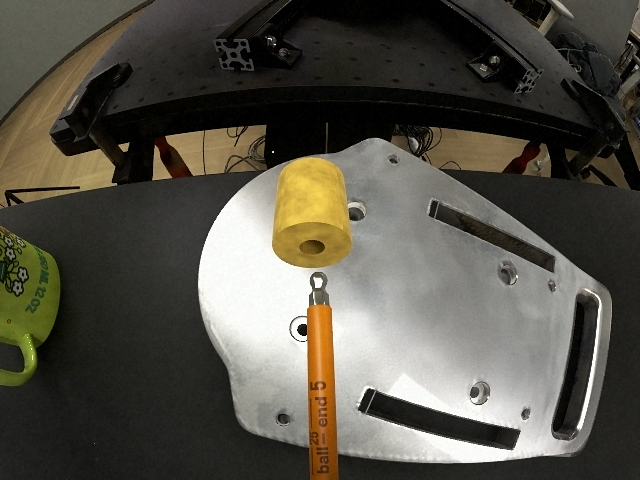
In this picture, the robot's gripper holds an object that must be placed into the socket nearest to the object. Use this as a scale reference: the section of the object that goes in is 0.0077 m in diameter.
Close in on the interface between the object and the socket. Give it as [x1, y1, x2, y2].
[240, 220, 380, 360]
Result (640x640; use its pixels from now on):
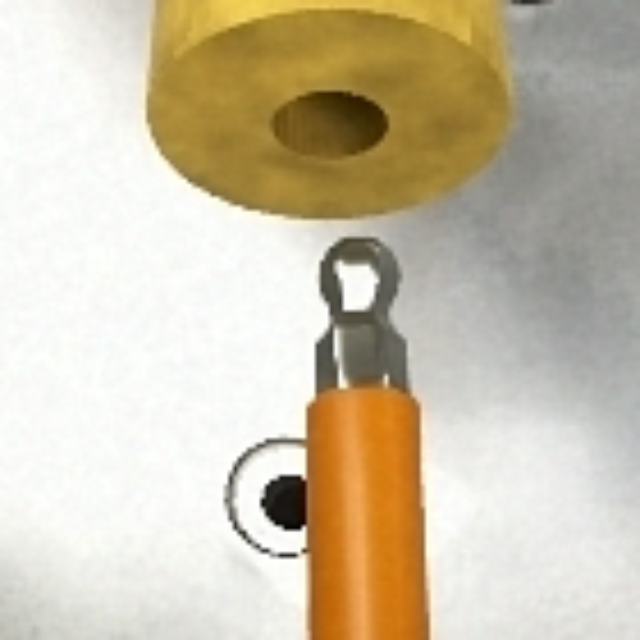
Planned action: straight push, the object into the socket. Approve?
Not yet. Tilt the object's tail end 5° toward the viewer, pivoting on its leading end. Shift the object 1.9 mm to the left. Then push it straight in.
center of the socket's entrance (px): (329, 126)
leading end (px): (358, 246)
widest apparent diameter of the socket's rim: 117 px
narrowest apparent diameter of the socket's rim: 67 px
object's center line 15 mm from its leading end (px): (364, 448)
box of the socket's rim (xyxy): [271, 91, 388, 158]
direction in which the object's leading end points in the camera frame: [-0.03, -0.85, 0.53]
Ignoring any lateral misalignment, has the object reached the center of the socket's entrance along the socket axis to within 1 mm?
no
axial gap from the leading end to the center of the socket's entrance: 10.3 mm
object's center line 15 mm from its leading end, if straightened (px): (364, 443)
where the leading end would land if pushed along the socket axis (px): (354, 128)
